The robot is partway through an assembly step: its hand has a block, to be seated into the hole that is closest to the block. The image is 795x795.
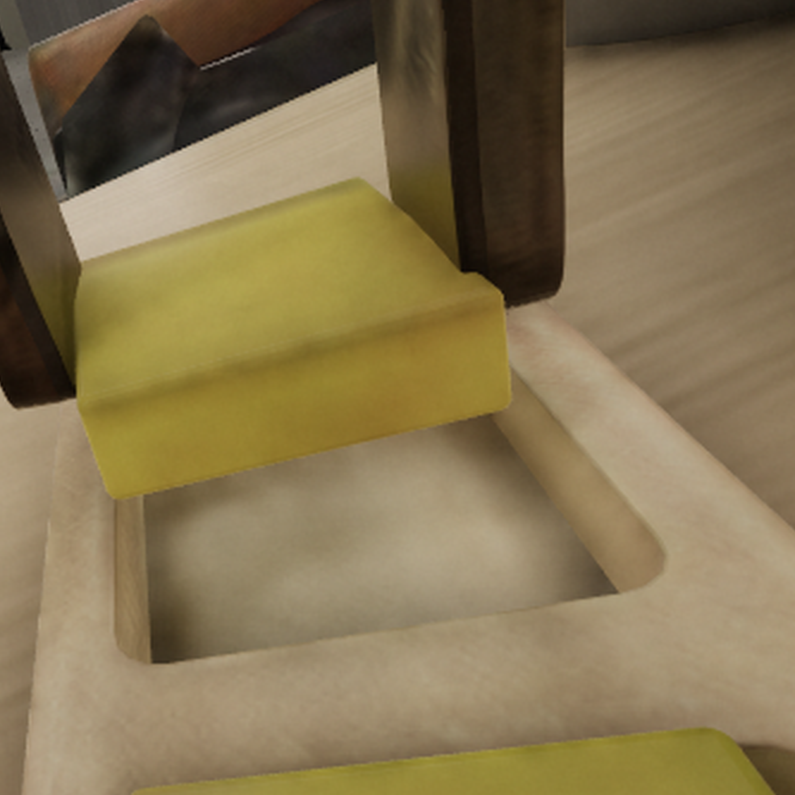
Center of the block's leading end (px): [260, 370]
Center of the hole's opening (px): [318, 467]
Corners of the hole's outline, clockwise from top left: [112, 407], [469, 316], [697, 580], [115, 670]
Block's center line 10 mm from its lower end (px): [239, 281]
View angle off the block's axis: 59°
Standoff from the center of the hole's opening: 7.0 mm
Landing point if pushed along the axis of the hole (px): [275, 426]
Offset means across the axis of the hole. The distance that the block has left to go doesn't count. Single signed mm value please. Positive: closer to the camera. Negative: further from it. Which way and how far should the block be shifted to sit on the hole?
7.9
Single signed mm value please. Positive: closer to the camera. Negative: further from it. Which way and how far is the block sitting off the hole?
-7.9
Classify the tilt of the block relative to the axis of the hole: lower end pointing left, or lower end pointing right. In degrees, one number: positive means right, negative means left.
-1
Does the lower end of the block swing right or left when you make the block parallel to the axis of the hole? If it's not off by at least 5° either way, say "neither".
neither
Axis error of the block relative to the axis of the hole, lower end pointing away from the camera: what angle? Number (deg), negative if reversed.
-1
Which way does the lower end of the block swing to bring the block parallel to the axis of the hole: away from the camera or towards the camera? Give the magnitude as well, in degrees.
Away, 1°
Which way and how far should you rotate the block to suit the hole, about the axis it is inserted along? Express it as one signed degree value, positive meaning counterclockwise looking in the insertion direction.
-3°
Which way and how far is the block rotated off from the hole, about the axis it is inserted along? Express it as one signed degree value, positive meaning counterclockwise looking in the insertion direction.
+3°
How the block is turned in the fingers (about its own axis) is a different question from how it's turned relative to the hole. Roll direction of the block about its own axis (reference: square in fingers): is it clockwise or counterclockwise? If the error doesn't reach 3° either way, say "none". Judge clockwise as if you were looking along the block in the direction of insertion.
Counterclockwise
